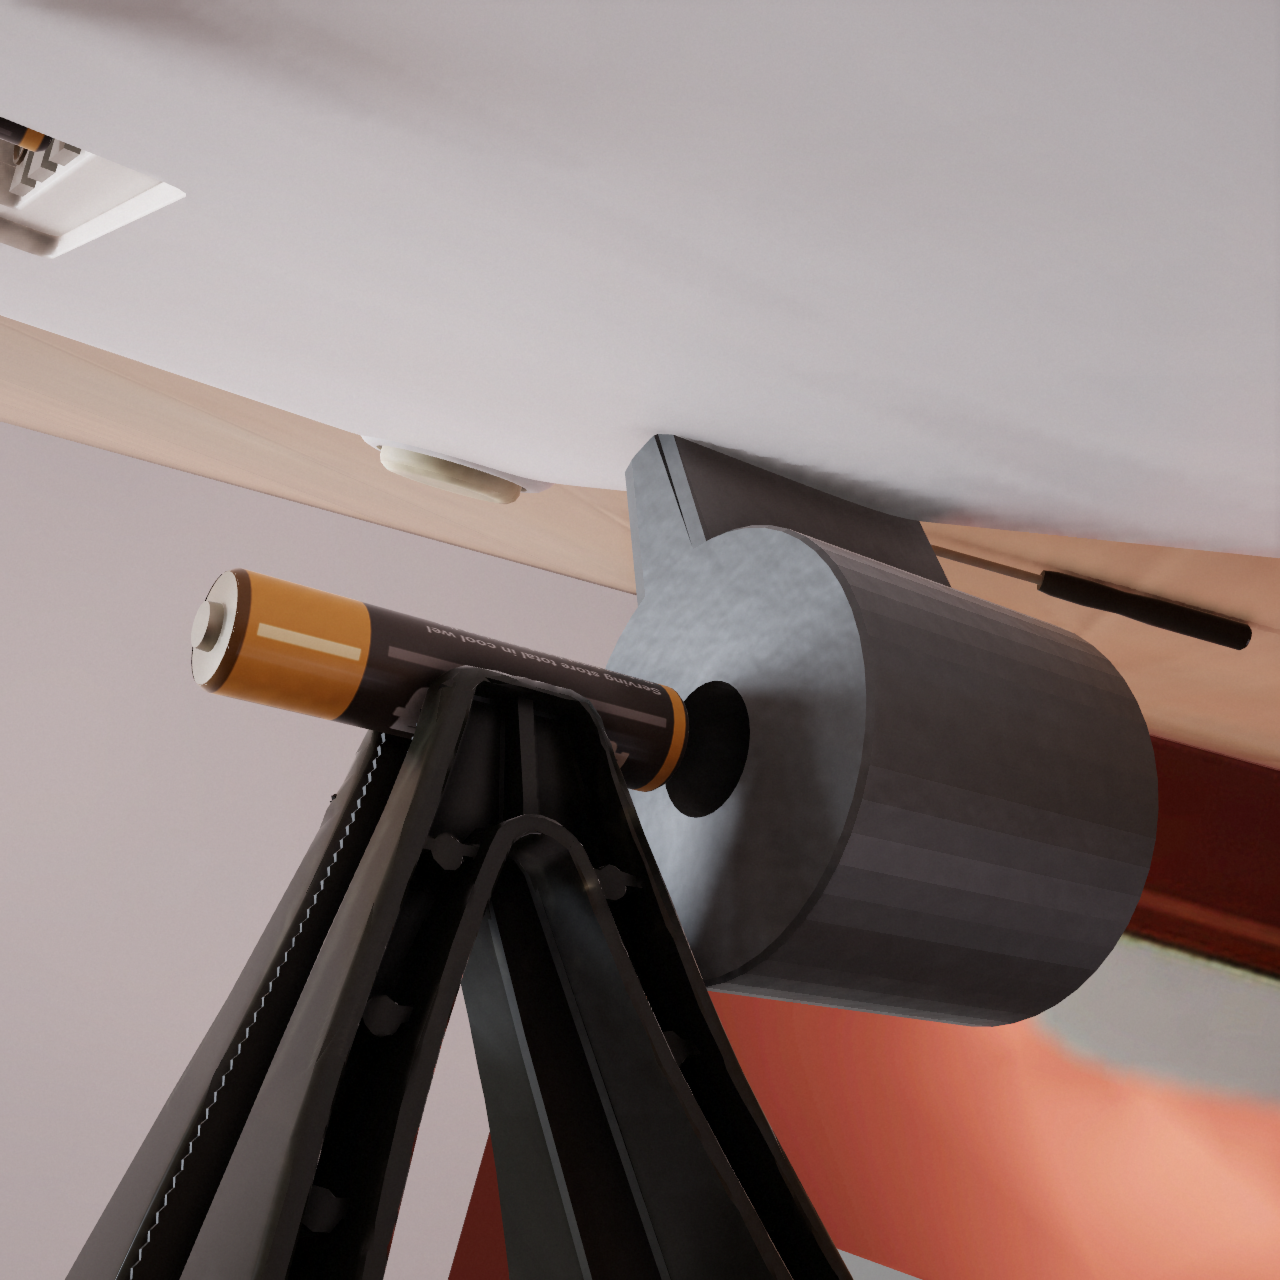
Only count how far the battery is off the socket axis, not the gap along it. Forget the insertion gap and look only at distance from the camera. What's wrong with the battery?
Too far from the camera.
